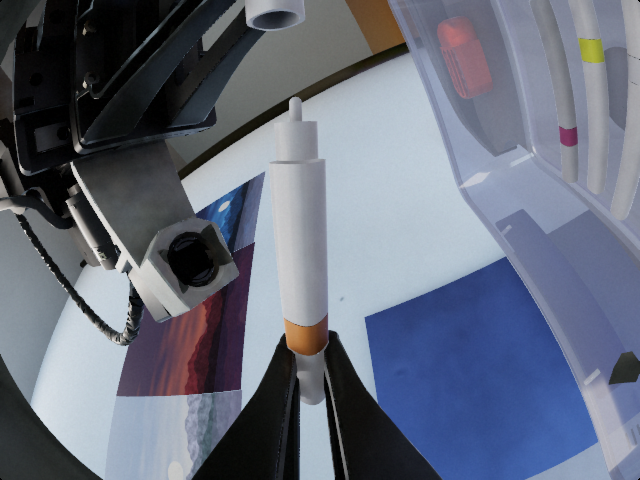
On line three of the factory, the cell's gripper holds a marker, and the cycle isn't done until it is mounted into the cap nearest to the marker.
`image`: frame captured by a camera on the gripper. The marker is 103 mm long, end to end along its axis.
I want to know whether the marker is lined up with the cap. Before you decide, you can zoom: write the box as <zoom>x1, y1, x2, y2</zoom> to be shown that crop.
<zoom>190, 0, 520, 330</zoom>
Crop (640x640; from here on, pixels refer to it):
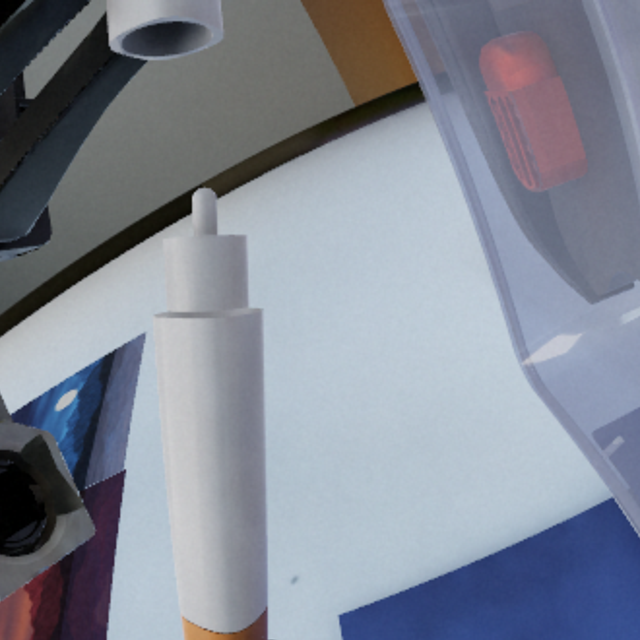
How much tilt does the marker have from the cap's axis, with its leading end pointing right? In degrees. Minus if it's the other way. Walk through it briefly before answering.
Leading end at (204, 187)
50 mm back along its center line: (221, 550)
If it were straight, that would be at (243, 549)
The difference has a component of 22.8 px left
At about 6.81 px/mm, that's 22.8 / 6.81 = 3.3 mm
Its tail end leans asin(3.3 / 50) = 4° that way, so its leading end points right
So: 4
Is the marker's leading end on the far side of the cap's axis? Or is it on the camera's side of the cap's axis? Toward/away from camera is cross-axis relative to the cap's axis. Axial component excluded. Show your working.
Leading end at (204, 187), cap at (166, 39)
Gap along the axis ≈ 20.0 mm
Pushed straight in, it lands at (189, 42)
Its miss has a component of 5.1 px away from the camera
Scale that way ≈ 2.98 px/mm
Offset = 5.1 / 2.98 = 1.7 mm
So: Far side
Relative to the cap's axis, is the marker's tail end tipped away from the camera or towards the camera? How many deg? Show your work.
Leading end at (204, 187)
50 mm back along its center line: (221, 550)
If it were straight, that would be at (243, 549)
The difference has a component of 1.4 px away from the camera
At about 3.51 px/mm, that's 1.4 / 3.51 = 0.4 mm
Its tail end leans asin(0.4 / 50) = 0° that way
So: 0 deg
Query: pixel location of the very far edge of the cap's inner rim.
(169, 55)
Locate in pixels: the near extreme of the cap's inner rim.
(164, 21)
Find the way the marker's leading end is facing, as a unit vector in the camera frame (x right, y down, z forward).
[-0.03, -0.92, -0.38]
